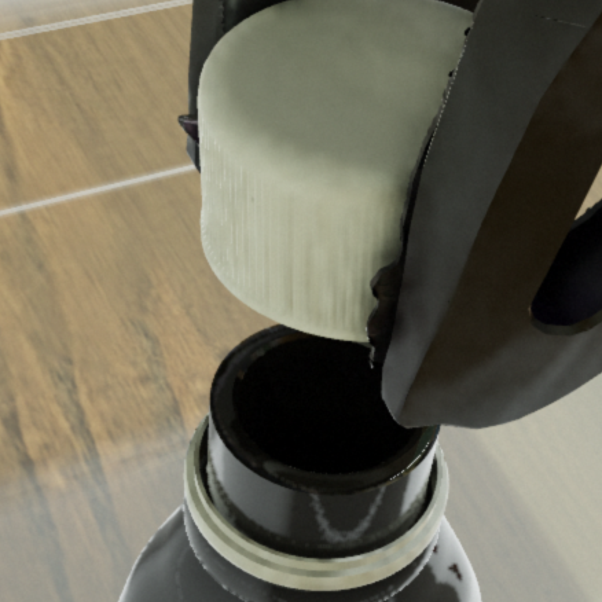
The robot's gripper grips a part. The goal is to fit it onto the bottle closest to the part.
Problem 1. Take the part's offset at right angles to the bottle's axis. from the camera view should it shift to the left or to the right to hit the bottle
to the left

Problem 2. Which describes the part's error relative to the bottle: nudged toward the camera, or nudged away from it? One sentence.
It's nudged toward the camera.

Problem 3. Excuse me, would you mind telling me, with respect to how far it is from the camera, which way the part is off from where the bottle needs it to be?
Too near the camera

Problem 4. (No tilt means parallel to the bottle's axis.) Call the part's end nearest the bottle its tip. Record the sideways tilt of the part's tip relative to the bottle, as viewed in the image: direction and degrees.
Right, 4.8°

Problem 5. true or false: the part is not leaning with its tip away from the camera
true

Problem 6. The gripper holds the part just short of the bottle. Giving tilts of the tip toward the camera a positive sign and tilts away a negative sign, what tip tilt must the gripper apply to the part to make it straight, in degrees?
-3.8°

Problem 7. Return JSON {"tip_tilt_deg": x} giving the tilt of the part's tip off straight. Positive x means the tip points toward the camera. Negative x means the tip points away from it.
{"tip_tilt_deg": 3.8}
